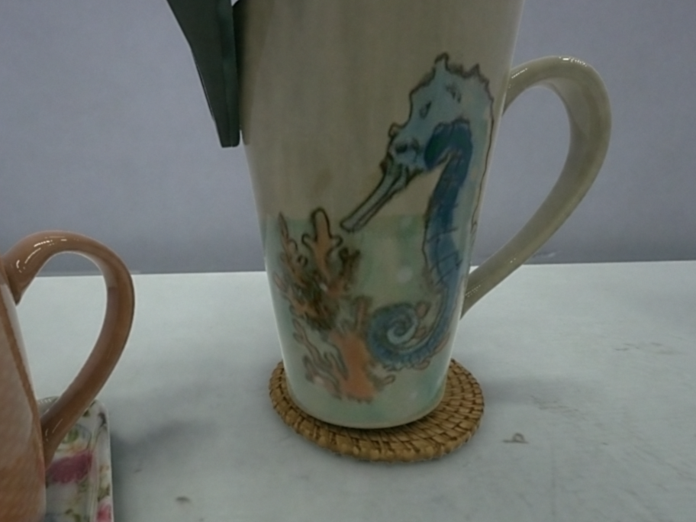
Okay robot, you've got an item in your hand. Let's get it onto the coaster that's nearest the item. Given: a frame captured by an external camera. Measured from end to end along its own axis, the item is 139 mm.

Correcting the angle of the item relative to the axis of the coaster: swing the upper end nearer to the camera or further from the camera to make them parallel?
nearer
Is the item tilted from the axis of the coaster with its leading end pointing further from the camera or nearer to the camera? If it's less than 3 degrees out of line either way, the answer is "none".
none
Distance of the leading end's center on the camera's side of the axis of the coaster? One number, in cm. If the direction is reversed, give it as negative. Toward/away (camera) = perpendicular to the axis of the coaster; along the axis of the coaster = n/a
0.98
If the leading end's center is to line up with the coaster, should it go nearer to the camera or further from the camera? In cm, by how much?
further, 0.98 cm
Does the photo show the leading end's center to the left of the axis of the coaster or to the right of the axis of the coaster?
left
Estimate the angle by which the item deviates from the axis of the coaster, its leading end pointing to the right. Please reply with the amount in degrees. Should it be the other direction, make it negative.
4
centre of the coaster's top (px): (375, 378)
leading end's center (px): (363, 381)
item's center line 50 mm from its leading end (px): (363, 284)
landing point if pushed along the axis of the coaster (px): (362, 386)
